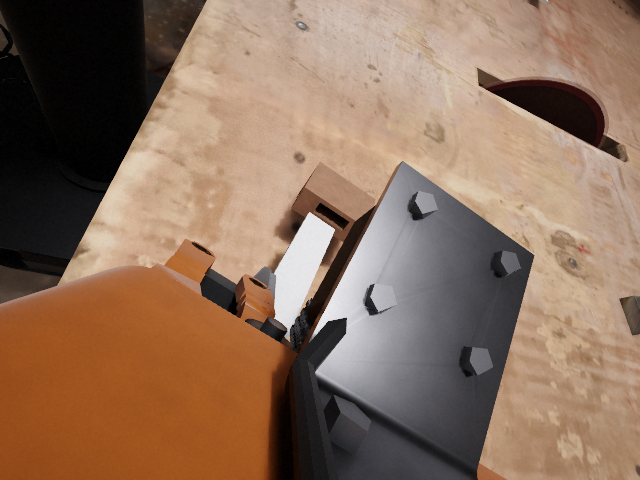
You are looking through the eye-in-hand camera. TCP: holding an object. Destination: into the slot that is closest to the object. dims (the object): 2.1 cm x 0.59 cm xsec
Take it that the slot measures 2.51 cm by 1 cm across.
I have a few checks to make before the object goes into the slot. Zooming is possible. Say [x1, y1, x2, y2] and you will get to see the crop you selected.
[240, 140, 400, 300]
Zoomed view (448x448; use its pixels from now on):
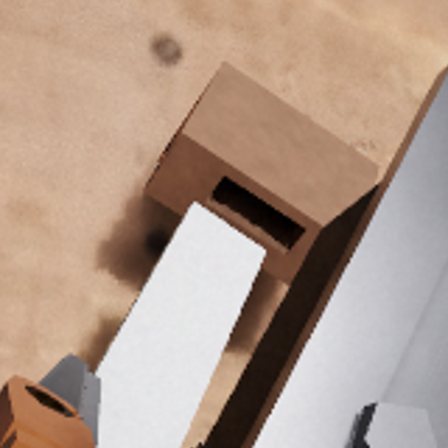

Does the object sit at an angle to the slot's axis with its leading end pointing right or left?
right

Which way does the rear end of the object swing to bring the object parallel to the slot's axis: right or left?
right

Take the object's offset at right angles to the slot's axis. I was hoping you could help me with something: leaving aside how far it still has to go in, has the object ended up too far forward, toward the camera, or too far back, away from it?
forward

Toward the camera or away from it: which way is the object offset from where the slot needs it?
Toward

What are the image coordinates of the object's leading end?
[224, 234]

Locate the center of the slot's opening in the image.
[255, 215]

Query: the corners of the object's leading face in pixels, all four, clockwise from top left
[194, 201], [266, 250], [253, 265], [182, 217]

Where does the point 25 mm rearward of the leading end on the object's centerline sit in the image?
[192, 296]

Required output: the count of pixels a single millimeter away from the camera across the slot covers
3.3

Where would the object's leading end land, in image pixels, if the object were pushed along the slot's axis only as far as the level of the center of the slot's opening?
[238, 202]
